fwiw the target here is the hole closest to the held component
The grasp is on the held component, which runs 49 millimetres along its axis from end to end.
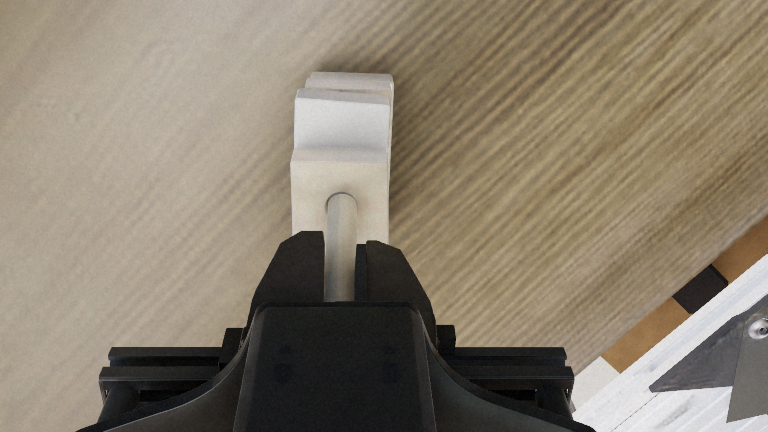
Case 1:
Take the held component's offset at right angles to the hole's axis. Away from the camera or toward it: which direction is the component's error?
Toward the camera.
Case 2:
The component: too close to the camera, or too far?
Too close
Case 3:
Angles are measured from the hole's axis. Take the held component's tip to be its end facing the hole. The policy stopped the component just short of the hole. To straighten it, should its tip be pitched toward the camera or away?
Its tip should be pitched away from the camera.
